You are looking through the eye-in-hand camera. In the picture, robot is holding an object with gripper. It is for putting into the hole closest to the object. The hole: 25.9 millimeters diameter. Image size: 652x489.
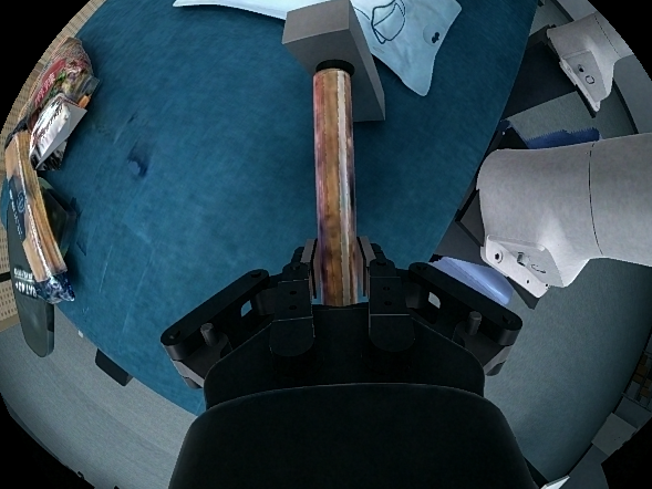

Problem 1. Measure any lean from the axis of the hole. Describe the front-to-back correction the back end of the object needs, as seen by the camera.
Leaning toward the camera

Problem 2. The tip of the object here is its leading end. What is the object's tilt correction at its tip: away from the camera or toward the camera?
The tip needs 4° away from the camera.

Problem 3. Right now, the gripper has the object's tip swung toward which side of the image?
Left

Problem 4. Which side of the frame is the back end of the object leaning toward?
Right
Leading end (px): (331, 75)
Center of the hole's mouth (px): (335, 70)
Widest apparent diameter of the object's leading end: 36 px
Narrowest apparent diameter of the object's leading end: 16 px
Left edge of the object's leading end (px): (313, 76)
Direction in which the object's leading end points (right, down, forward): [-0.04, -0.97, -0.22]
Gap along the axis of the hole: 4.7 mm
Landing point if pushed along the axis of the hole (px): (331, 70)
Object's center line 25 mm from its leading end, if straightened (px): (330, 106)
